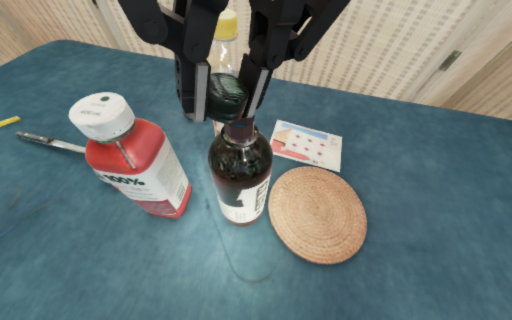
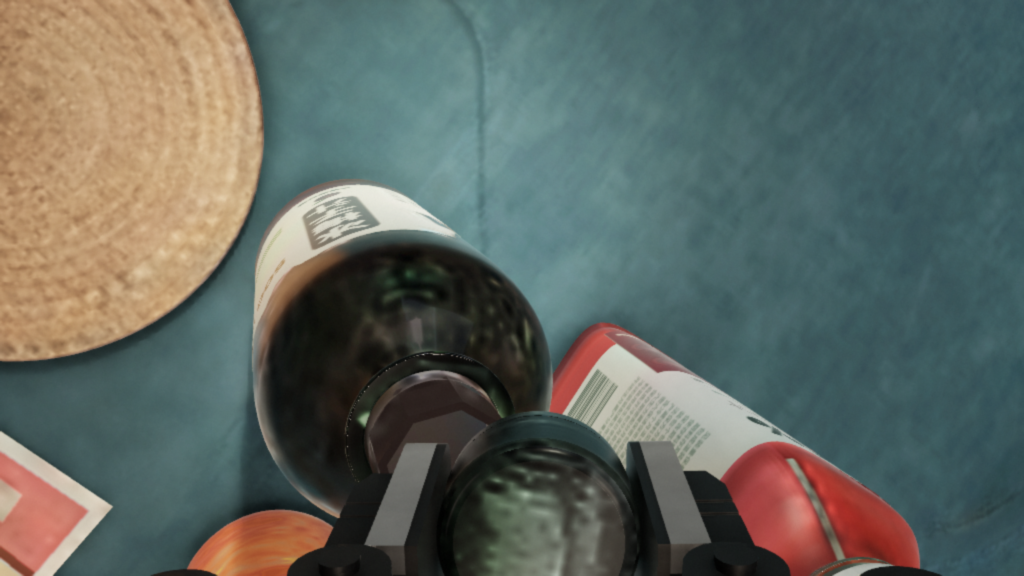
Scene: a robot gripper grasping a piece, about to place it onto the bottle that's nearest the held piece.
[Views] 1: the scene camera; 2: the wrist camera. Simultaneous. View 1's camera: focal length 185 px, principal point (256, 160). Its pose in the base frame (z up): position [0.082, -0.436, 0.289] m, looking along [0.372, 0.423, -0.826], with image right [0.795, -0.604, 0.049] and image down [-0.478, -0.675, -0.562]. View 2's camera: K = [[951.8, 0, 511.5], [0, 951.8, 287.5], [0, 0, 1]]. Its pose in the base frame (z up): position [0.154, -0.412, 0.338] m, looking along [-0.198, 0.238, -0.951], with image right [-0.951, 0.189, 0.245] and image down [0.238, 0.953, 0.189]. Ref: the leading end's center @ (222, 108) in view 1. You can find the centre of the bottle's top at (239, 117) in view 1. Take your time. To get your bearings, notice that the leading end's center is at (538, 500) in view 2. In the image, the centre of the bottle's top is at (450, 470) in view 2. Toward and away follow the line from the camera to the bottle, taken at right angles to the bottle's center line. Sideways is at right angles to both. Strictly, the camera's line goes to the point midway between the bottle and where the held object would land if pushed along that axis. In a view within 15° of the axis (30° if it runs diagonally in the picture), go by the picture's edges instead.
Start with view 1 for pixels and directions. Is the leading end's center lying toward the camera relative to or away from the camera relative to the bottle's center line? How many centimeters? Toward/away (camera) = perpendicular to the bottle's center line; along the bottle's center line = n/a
0.22 cm toward

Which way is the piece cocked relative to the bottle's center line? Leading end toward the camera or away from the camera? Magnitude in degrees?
0 degrees

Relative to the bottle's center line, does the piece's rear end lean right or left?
right

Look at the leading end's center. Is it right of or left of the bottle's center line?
left
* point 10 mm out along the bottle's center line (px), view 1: (239, 106)
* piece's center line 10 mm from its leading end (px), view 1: (224, 96)
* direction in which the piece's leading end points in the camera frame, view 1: [-0.32, 0.56, 0.76]
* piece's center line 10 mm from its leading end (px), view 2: (538, 522)
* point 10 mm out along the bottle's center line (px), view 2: (461, 494)
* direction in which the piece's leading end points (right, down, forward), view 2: [0.02, -0.11, 0.99]
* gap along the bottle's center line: 1.12 cm
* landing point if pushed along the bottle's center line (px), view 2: (520, 473)
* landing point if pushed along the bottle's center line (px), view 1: (223, 120)

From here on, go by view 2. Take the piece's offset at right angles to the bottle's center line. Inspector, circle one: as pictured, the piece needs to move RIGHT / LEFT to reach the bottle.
Left

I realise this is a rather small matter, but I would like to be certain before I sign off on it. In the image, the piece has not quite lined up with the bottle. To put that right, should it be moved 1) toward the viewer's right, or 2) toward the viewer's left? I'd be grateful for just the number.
2
